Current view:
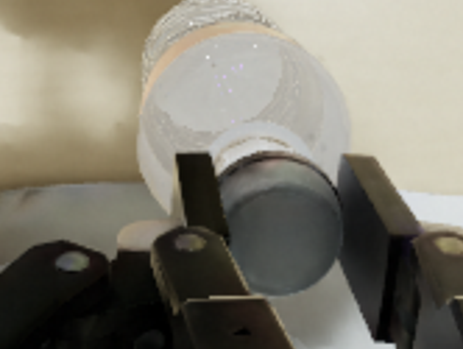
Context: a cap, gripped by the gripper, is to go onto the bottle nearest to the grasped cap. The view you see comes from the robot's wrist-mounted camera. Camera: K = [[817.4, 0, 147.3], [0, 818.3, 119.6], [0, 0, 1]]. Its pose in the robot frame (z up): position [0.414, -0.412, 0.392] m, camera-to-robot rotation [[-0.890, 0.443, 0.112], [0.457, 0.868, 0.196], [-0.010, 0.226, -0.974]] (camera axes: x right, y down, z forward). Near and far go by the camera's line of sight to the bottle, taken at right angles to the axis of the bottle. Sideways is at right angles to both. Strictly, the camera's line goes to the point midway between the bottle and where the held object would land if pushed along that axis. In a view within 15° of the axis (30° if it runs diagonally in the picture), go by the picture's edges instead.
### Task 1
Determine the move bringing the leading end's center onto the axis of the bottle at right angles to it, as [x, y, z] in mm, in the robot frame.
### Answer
[0.1, 5.1, 0.0]
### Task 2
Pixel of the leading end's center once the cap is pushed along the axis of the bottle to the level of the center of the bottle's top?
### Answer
(253, 174)
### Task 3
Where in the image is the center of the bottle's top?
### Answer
(261, 192)
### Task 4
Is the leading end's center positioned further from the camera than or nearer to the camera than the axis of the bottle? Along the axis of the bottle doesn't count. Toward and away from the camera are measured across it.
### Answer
Nearer
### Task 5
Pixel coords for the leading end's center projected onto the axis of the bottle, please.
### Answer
(279, 237)
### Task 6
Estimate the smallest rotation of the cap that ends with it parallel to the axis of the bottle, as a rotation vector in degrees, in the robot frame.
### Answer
[6, -1, 0]
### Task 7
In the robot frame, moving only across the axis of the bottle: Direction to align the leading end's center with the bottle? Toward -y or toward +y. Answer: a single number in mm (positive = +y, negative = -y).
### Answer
5
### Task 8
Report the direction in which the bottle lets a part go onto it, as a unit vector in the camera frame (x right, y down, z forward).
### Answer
[0.01, -0.23, 0.97]
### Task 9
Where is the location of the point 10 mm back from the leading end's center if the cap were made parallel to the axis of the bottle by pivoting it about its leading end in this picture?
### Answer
(277, 233)
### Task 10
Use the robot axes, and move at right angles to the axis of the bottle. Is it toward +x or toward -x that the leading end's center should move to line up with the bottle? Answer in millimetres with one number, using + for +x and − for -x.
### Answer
0
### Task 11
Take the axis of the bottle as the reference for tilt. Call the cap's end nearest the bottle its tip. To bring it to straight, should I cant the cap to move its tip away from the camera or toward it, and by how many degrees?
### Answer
Tip away from the camera, 6°
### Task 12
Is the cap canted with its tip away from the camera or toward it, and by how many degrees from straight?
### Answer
Tip toward the camera, 6°
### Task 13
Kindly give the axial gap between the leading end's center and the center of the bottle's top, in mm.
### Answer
31
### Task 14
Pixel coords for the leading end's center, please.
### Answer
(270, 216)
